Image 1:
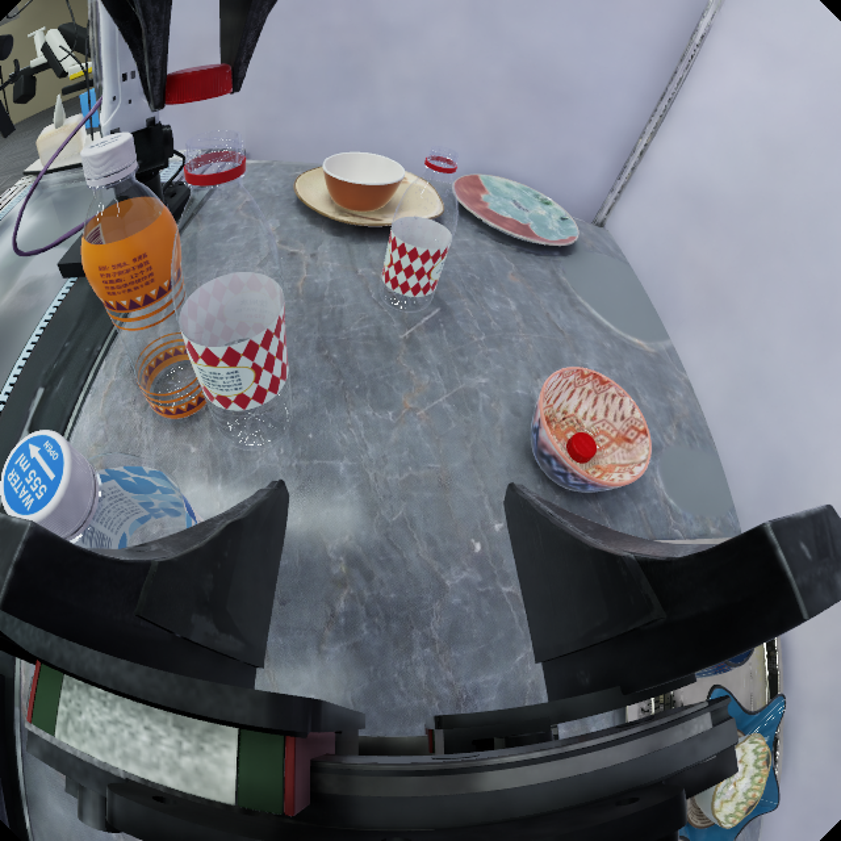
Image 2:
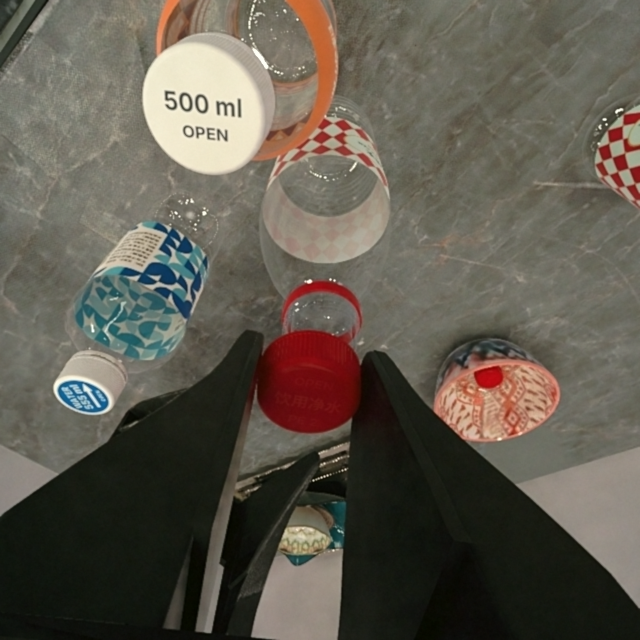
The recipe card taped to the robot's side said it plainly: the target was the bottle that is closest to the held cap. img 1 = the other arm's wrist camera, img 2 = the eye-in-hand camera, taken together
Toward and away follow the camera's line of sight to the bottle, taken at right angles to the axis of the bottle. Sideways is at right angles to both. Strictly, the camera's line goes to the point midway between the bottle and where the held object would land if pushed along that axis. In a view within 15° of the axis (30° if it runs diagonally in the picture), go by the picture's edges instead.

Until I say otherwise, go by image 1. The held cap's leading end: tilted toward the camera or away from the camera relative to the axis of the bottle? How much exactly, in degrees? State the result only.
toward, 4°

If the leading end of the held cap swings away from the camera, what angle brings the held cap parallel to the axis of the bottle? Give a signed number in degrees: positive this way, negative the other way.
4

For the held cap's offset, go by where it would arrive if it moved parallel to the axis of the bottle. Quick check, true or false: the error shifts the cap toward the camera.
False

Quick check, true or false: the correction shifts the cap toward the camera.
True
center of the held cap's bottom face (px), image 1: (198, 96)
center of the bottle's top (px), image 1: (213, 137)
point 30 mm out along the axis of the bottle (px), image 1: (212, 72)
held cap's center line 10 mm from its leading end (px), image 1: (197, 74)
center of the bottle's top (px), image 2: (320, 344)
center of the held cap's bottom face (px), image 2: (310, 369)
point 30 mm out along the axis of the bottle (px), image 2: (317, 417)
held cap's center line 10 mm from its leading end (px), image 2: (308, 395)
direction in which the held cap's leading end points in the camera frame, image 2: [0.02, -0.58, 0.82]
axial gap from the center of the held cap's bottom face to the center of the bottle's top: 19 mm
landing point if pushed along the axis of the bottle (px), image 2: (312, 326)
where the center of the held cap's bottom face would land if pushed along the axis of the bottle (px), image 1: (199, 136)

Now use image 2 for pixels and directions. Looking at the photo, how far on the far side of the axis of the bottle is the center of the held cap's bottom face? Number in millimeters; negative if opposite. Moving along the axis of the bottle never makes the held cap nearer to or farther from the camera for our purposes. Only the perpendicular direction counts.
-8

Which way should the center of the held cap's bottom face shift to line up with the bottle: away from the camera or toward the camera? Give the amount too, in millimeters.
away, 8 mm
